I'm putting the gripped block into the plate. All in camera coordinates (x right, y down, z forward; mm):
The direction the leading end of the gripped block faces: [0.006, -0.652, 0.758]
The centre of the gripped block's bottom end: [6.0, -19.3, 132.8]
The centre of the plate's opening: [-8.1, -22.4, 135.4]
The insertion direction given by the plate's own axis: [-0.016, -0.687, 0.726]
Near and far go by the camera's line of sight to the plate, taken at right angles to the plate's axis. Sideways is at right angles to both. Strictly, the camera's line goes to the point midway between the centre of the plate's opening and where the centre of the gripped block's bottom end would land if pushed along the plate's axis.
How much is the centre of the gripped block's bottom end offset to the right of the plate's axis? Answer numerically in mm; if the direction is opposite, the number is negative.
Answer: 14.0
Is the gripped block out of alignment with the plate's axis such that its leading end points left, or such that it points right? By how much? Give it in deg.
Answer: Right, 1.2°
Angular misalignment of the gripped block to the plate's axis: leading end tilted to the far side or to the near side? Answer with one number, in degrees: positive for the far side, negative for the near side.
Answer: 2.7
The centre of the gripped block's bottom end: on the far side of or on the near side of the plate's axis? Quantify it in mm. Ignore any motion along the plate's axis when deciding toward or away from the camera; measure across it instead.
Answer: Far side, 0.6 mm
